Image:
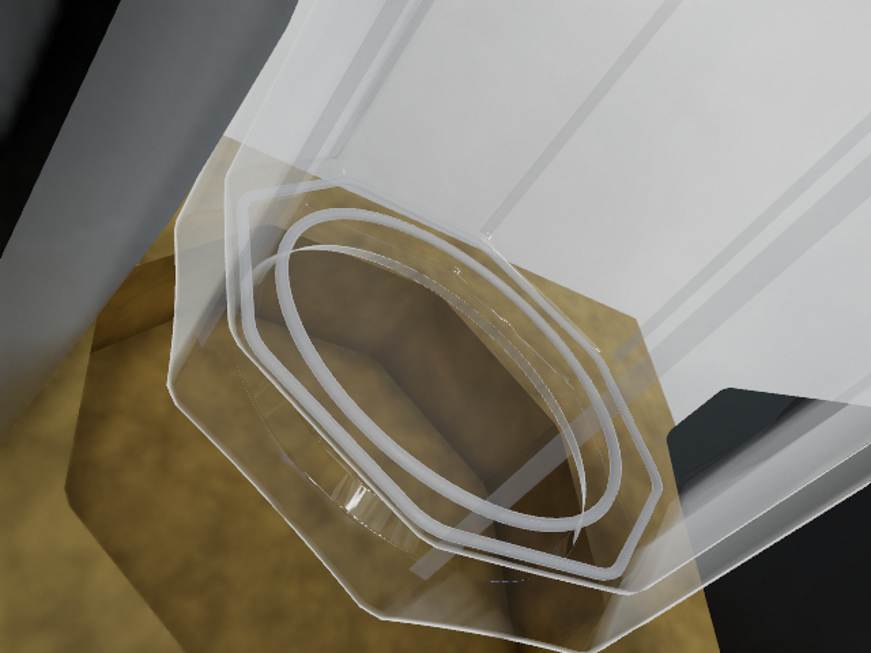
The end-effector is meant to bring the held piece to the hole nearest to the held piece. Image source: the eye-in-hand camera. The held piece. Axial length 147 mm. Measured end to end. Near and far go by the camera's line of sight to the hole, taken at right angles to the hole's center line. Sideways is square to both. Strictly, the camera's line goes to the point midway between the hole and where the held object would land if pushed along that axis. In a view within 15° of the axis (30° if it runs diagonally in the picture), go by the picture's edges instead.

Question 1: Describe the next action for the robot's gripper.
Swing the held piece's tail end 3 degrees down in the image and 7 degrees toward the camera, pivoting on its leading end. Move the held piece 0.0010 m down in the image and 0.0056 m toward the camera. Then push it straight in.
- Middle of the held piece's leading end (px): (422, 395)
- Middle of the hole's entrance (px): (373, 454)
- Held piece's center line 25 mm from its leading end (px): (552, 250)
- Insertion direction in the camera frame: [-0.57, 0.59, 0.57]
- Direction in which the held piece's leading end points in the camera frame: [-0.58, 0.67, 0.46]
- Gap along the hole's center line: 0.0074 m
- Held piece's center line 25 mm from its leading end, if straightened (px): (553, 266)
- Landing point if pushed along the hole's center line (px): (390, 427)
